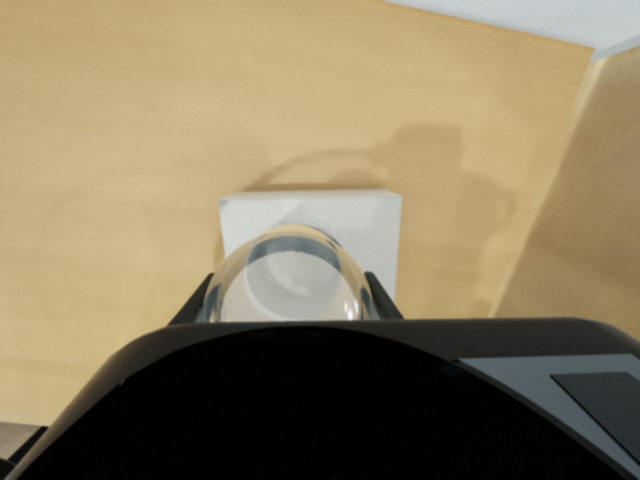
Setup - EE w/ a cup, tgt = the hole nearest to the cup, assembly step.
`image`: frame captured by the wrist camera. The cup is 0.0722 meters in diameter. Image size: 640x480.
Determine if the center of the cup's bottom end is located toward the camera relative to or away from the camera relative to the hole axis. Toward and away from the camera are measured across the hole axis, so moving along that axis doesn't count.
toward
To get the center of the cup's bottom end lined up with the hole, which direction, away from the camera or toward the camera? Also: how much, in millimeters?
away, 3 mm
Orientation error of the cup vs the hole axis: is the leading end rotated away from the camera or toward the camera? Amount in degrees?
away, 14 deg
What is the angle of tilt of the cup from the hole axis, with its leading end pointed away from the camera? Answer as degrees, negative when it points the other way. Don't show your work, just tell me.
+14
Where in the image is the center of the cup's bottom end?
(292, 275)
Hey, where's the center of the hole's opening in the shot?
(298, 274)
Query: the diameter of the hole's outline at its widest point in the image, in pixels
103 px
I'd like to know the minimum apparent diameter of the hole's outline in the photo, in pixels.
94 px
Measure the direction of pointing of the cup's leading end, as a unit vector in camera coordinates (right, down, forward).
[-0.09, -0.06, 0.99]
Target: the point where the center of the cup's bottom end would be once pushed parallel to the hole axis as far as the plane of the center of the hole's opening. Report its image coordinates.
(293, 270)
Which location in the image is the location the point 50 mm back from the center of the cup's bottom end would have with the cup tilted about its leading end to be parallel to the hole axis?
(285, 315)
